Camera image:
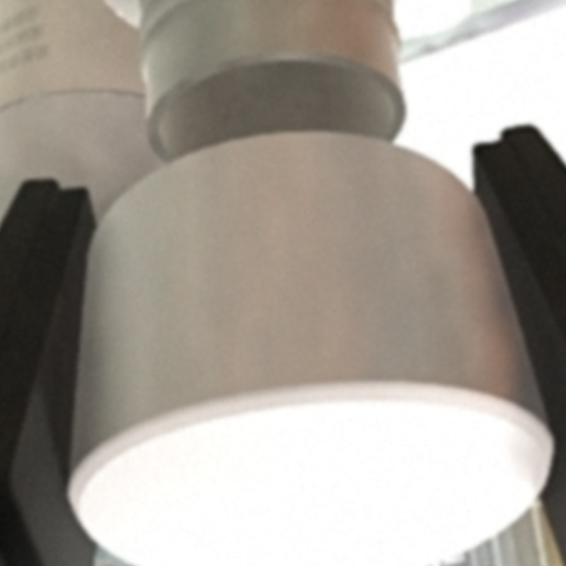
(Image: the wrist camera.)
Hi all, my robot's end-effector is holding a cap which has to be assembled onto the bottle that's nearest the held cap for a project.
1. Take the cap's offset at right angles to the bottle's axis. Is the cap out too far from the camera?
Yes
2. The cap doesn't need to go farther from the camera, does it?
No, it doesn't.
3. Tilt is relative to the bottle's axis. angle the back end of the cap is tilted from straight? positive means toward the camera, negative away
+16°
